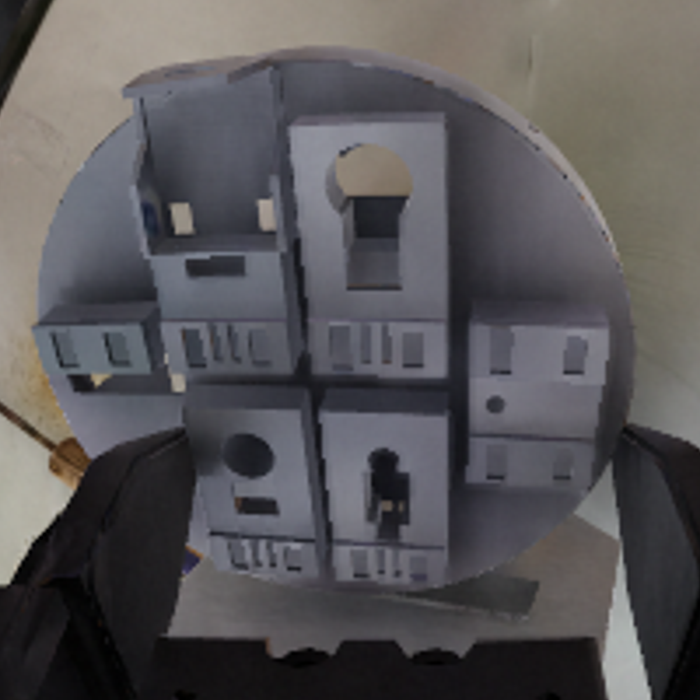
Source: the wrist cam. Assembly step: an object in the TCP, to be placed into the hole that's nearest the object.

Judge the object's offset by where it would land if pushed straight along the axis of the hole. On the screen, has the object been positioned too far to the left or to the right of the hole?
It has been positioned too far to the left.

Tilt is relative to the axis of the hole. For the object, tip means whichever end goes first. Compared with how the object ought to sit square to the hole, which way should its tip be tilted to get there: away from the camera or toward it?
Toward it

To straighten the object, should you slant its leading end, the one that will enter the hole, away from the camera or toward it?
toward

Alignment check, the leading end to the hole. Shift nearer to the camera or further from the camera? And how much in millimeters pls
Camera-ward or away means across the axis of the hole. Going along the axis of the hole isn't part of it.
further, 2 mm

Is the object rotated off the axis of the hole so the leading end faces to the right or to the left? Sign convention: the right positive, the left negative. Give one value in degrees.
-1

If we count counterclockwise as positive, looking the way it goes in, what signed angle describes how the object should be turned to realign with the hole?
-11°

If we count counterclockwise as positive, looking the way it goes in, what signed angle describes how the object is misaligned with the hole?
11°
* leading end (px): (346,574)
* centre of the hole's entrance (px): (394,579)
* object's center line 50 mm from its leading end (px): (326,372)
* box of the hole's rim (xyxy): [253, 542, 540, 621]
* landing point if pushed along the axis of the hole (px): (347,589)
